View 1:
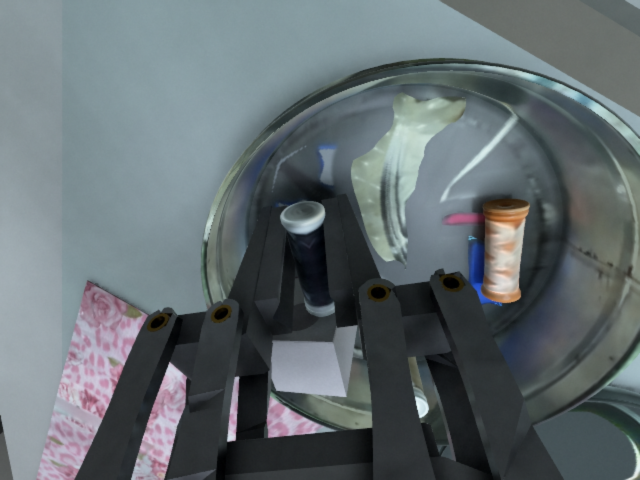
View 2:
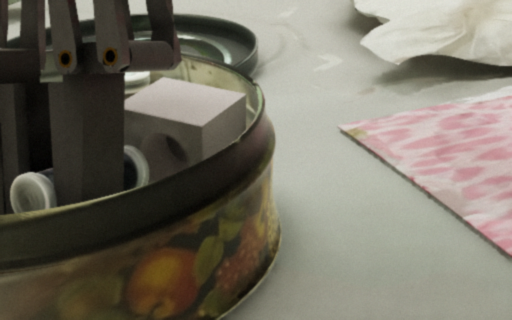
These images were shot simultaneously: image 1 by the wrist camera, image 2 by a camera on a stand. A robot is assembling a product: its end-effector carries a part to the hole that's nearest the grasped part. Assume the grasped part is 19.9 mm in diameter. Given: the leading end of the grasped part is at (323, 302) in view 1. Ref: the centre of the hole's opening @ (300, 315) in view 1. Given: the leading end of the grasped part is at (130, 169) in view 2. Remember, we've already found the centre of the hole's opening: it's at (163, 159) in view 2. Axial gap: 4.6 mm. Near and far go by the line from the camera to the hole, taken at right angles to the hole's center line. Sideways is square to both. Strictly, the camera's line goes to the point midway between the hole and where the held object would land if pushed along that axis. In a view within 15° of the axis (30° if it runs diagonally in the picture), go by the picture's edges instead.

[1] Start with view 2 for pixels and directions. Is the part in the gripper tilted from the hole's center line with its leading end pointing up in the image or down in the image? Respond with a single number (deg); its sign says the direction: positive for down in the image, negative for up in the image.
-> 11.6
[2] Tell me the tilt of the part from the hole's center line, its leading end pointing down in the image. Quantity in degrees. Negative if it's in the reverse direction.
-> 11.6
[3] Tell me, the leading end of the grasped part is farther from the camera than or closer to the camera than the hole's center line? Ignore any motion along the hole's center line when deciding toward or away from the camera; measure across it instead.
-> farther
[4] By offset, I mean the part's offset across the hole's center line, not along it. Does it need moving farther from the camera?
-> No.
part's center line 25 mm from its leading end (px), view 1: (315, 269)
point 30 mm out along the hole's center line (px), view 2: (122, 190)
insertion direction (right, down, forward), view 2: [0.44, -0.39, 0.81]
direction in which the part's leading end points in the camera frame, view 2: [0.50, -0.18, 0.85]
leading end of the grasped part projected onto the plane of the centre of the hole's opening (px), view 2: (136, 164)
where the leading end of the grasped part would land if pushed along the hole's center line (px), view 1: (324, 309)
